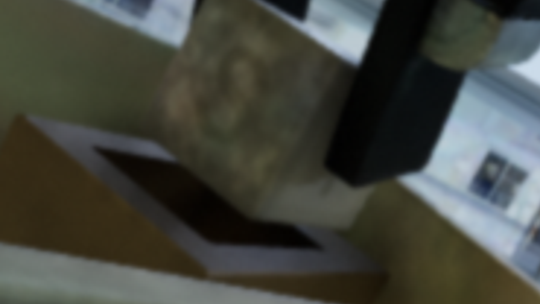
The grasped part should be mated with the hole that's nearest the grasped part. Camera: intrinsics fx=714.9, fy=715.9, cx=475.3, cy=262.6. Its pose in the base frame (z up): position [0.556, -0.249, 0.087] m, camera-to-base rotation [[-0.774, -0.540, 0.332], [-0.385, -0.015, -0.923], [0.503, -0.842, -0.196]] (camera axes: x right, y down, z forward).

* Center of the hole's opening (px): x=216, y=201
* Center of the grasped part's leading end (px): x=249, y=184
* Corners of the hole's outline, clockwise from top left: x=88, y=145, x=221, y=170, x=326, y=250, x=209, y=244
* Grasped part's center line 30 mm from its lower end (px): x=327, y=42
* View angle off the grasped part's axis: 75.5°
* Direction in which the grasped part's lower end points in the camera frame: [-0.53, 0.83, 0.19]
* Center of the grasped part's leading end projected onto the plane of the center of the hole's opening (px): x=237, y=208
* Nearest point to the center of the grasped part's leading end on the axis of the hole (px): x=228, y=177
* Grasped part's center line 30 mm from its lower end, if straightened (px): x=323, y=39

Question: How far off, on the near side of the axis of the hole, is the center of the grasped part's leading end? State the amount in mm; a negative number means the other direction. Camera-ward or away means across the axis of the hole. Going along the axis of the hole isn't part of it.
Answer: -2

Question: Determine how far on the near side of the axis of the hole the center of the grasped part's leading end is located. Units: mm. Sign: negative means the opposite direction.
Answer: -2

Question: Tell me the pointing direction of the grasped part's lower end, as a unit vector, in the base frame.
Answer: [0.02, 0.02, -1.00]

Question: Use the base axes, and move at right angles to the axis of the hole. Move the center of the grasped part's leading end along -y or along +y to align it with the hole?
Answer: +y

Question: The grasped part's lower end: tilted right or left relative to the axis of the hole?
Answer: Left

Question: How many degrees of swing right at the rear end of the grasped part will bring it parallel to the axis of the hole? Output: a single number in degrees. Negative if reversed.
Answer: -1.6

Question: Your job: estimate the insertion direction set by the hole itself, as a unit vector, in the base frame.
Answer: [0.00, 0.00, -1.00]

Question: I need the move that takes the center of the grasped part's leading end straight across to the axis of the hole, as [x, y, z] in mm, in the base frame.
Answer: [1.9, 3.6, 0.0]
